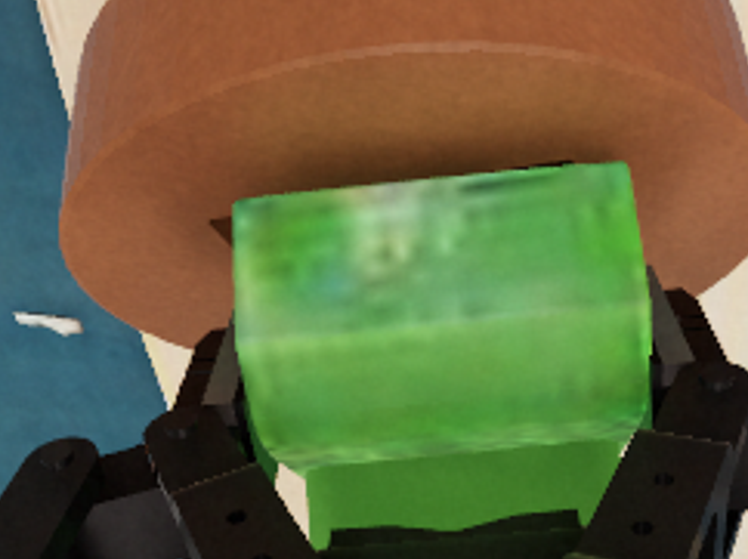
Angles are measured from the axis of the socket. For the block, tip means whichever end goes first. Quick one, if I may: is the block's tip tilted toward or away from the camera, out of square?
Toward
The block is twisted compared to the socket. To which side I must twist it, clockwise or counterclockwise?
Counterclockwise
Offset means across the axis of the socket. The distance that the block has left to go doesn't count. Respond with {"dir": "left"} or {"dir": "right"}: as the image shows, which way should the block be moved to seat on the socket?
{"dir": "left"}
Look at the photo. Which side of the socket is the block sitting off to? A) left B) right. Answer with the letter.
B
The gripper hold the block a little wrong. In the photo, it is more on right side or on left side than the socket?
Right side
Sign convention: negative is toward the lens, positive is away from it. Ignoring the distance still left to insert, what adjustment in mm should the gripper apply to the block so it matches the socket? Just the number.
13
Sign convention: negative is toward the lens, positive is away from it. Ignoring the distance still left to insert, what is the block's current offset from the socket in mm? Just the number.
-13
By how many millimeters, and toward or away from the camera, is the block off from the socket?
13 mm toward the camera.
